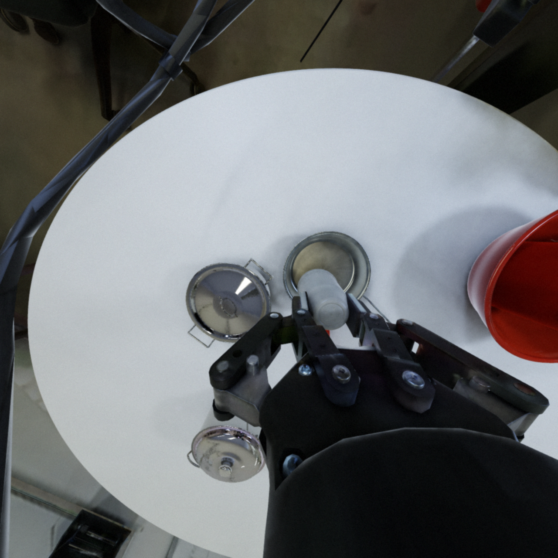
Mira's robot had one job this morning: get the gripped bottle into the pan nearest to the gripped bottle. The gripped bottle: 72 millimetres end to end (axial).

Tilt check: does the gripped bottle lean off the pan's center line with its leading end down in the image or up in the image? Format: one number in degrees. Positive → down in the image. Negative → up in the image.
1

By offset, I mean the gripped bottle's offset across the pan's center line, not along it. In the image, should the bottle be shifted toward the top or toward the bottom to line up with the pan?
Toward the top

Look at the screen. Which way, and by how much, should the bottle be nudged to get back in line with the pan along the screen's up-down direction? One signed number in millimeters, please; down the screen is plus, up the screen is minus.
-13.8 mm

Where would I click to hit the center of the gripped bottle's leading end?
(317, 288)

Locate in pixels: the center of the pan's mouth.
(326, 276)

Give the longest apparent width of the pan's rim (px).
85 px

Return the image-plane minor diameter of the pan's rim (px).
79 px

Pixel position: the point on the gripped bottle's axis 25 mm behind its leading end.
(320, 295)

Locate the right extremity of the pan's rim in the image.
(368, 276)

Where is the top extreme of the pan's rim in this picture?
(329, 233)

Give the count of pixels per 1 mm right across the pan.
0.9

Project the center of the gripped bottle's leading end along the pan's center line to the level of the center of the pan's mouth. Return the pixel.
(316, 287)
